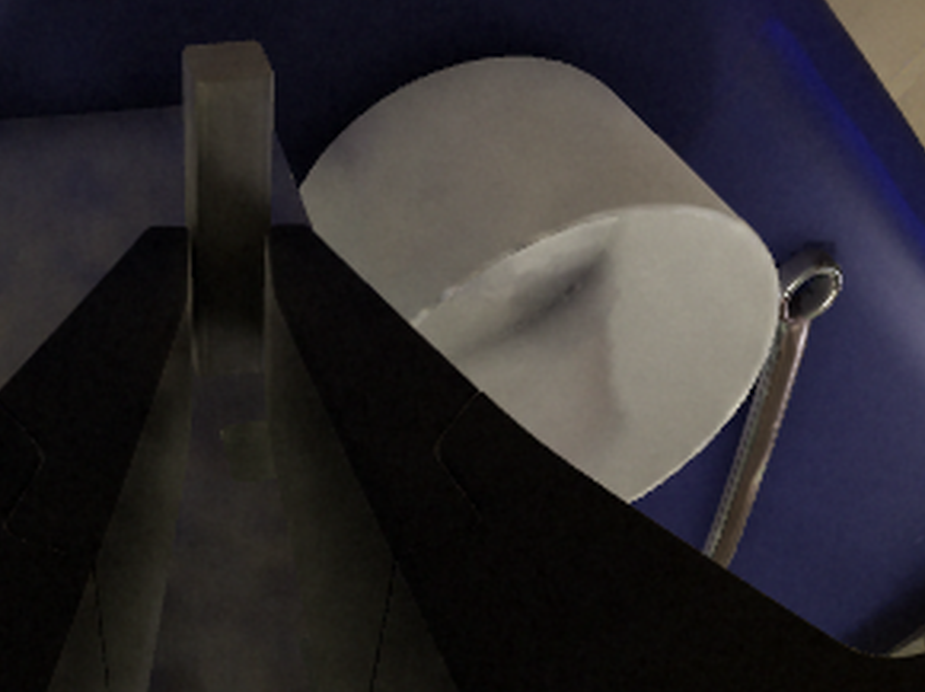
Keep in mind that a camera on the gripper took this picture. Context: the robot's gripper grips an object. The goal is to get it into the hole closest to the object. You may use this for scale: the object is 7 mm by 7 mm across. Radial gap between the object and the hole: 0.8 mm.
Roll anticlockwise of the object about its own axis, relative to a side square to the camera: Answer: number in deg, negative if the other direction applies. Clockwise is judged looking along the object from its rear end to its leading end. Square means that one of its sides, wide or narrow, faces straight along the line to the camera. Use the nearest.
10.2
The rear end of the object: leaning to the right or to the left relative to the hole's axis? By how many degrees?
0.2° left
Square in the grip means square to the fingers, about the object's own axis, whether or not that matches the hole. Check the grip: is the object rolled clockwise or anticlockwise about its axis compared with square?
Anticlockwise
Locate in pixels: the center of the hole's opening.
(267, 448)
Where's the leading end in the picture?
(227, 354)
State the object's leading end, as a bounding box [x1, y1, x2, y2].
[186, 330, 269, 380]
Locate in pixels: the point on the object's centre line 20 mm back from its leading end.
(227, 185)
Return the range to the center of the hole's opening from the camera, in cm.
14.1 cm
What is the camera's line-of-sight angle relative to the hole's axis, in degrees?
42.6
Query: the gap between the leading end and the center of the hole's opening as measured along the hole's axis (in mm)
14
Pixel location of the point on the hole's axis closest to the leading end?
(270, 355)
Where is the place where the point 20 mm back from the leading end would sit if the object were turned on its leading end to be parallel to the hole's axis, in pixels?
(228, 194)
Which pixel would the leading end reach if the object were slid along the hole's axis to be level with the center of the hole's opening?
(226, 447)
